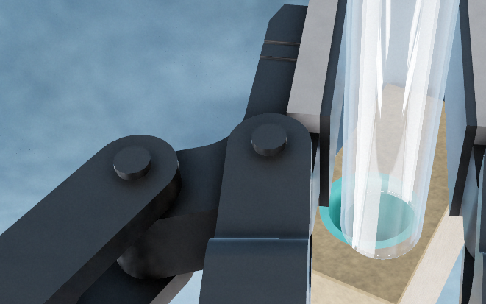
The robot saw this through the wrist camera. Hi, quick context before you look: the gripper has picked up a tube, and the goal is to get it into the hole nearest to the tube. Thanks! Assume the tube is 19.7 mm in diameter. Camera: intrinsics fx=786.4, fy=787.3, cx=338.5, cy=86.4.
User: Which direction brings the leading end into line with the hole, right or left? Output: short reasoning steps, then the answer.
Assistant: Leading end at (381, 224), hole at (370, 208)
Gap along the axis ≈ 1.6 mm
Pushed straight in, it lands at (380, 228)
Its miss has a component of 11.8 px right
Scale that way ≈ 4.07 px/mm
Offset = 11.8 / 4.07 = 2.9 mm
=> left
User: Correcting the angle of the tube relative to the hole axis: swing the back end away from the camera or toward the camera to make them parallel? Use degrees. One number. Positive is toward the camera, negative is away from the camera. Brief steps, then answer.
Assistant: If it were straight, the tube would be seen about 41° from end-on
It's seen about 34° from end-on
Its back end leans 41 - 34 = 7° toward the camera, so its leading end points away from the camera
=> -7
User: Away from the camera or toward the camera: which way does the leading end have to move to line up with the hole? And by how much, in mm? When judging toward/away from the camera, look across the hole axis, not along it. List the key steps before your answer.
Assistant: Leading end at (381, 224), hole at (370, 208)
Gap along the axis ≈ 1.6 mm
Pushed straight in, it lands at (380, 228)
Its miss has a component of 19.6 px toward the camera
Scale that way ≈ 3.08 px/mm
Offset = 19.6 / 3.08 = 6.4 mm
=> away, 6.4 mm
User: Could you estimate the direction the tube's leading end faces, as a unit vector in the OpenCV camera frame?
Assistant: [-0.01, 0.69, 0.72]
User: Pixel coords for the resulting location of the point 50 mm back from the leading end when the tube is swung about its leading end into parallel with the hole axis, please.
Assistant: (394, 59)
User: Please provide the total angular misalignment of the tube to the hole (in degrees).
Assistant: 7°
